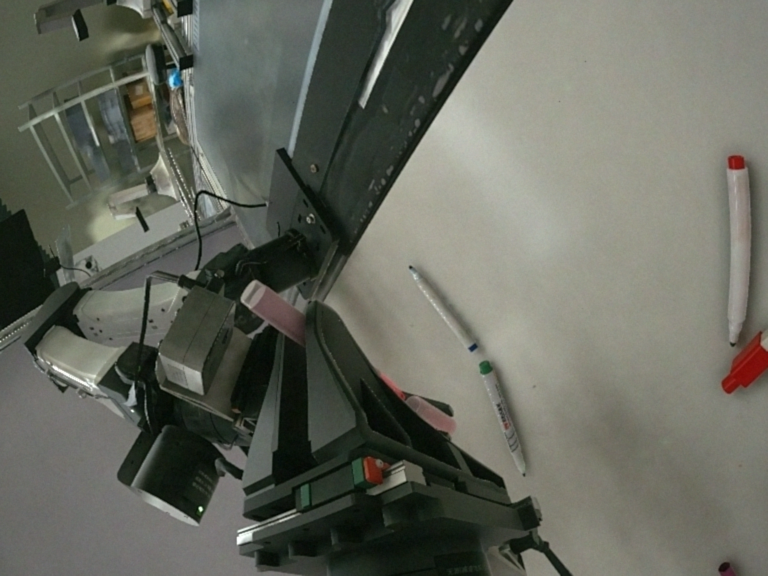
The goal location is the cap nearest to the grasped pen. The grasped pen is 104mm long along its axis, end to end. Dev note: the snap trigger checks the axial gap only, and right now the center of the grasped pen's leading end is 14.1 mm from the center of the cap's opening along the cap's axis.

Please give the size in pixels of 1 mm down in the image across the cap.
1.7

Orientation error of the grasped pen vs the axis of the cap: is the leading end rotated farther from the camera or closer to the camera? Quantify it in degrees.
0°

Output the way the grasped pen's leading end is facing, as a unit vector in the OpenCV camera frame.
[0.64, 0.58, 0.51]

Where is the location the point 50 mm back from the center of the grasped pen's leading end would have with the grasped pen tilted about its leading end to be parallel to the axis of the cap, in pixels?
(340, 356)

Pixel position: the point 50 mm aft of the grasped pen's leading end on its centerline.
(339, 356)

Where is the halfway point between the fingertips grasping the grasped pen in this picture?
(321, 334)

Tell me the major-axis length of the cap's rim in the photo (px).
18 px

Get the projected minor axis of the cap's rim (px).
13 px

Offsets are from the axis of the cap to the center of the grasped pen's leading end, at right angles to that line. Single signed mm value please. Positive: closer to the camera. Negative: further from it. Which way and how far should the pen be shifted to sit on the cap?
-6

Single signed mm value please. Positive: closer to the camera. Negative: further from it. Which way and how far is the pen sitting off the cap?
6

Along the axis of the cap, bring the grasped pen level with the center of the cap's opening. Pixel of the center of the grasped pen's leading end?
(418, 408)

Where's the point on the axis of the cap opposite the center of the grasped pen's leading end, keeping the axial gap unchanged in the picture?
(397, 395)

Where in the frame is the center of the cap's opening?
(412, 405)
